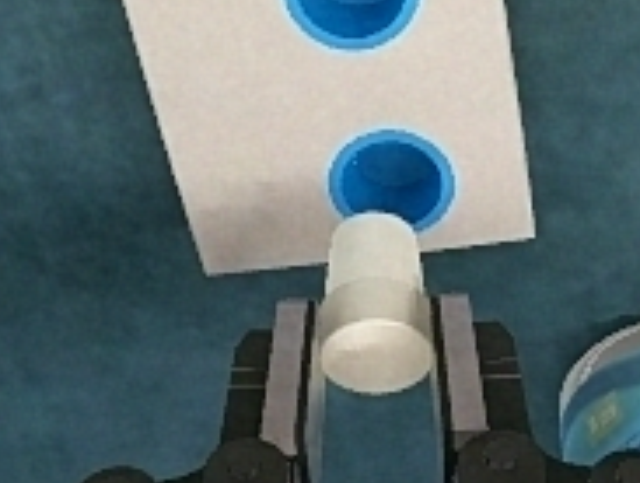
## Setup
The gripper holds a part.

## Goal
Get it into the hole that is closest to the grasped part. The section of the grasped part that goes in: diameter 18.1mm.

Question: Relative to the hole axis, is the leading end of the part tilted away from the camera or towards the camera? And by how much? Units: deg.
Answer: 10 deg towards
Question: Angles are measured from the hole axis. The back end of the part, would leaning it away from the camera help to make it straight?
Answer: No
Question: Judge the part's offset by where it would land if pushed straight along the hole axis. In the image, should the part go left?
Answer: No
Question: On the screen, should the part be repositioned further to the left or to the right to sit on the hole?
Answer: It should be repositioned further to the right.
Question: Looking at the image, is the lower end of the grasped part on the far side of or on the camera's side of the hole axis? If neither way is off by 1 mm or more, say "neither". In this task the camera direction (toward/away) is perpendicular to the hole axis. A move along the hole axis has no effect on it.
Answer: camera's side
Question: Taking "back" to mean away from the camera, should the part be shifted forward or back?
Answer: back
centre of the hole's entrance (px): (391, 185)
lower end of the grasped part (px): (373, 240)
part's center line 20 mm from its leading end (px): (375, 317)
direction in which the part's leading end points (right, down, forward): [-0.03, -0.58, 0.81]
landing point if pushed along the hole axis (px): (382, 159)
